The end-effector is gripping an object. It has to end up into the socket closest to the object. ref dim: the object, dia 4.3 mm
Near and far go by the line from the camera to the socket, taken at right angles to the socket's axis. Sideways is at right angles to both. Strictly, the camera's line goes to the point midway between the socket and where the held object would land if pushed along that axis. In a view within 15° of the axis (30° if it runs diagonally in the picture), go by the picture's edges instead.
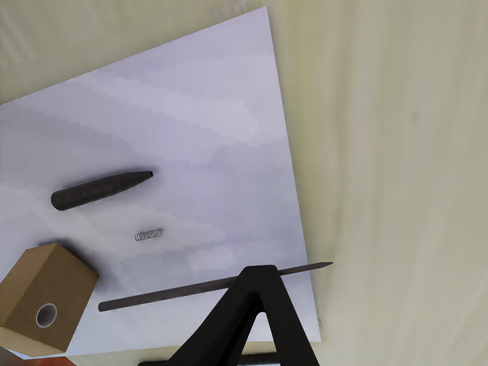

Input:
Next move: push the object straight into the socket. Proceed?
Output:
Yes. It's lined up and straight, so push it straight in.
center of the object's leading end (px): (101, 306)
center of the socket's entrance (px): (46, 315)
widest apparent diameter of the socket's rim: 23 px
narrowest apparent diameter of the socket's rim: 16 px
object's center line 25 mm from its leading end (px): (147, 298)
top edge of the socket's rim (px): (48, 304)
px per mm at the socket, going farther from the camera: 1.9
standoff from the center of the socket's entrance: 33.8 mm
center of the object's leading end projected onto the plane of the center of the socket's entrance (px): (43, 316)
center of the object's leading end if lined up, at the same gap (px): (103, 305)
